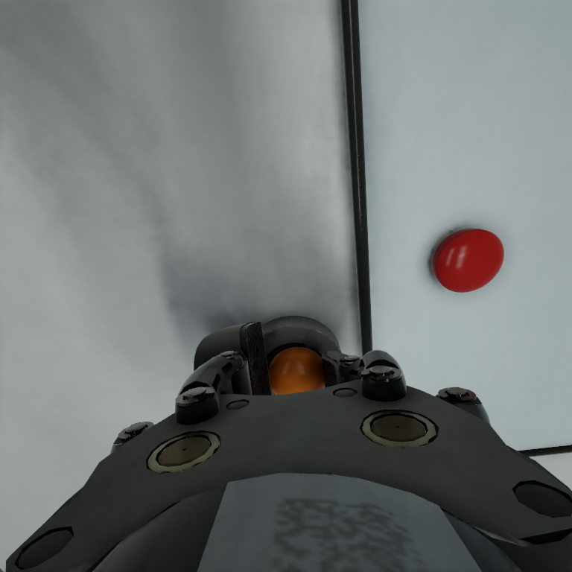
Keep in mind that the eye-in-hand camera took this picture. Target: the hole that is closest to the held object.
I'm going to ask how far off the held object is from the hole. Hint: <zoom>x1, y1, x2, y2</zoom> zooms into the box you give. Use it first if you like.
<zoom>240, 310, 370, 440</zoom>
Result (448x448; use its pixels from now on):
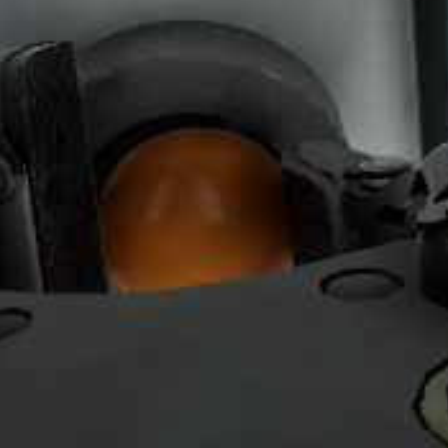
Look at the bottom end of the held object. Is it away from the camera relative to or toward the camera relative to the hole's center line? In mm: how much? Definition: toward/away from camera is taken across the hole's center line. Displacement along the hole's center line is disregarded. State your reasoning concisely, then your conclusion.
Leading end at (197, 206), hole at (186, 204)
Gap along the axis ≈ 2.5 mm
Pushed straight in, it lands at (196, 195)
Its miss has a component of 8.3 px toward the camera
Scale that way ≈ 5.21 px/mm
Offset = 8.3 / 5.21 = 1.6 mm
Final answer: Toward, 1.6 mm
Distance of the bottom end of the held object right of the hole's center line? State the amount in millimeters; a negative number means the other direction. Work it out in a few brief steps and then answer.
Leading end at (197, 206), hole at (186, 204)
Gap along the axis ≈ 2.5 mm
Pushed straight in, it lands at (196, 195)
Its miss has a component of 10.7 px right
Scale that way ≈ 6.5 px/mm
Offset = 10.7 / 6.5 = 1.6 mm
Final answer: +1.6
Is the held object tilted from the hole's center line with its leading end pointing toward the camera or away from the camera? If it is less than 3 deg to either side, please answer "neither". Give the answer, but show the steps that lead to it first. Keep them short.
If it were straight, the held object would be seen about 40° from end-on
It's seen about 39° from end-on
Its back end leans 40 - 39 = 1° toward the camera, so its leading end points away from the camera
Final answer: neither
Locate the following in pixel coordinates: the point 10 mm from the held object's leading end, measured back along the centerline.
(200, 252)
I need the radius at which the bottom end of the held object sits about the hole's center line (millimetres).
2.3 mm
